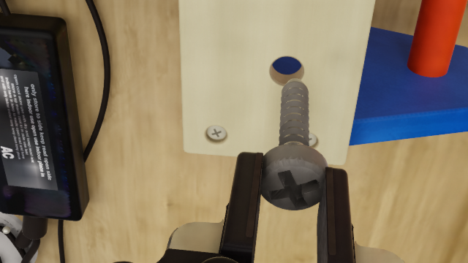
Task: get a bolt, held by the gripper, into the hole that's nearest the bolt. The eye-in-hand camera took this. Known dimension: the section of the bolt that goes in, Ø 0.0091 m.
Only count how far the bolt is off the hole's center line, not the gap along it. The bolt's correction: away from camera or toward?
Away from the camera.

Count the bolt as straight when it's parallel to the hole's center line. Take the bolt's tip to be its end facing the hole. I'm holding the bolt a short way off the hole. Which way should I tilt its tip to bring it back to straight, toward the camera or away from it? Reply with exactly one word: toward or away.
away

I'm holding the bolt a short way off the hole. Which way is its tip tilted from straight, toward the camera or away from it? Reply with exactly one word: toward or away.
toward

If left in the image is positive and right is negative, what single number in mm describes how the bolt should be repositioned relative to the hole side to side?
+3.2 mm

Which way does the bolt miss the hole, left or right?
right

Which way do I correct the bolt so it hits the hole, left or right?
left
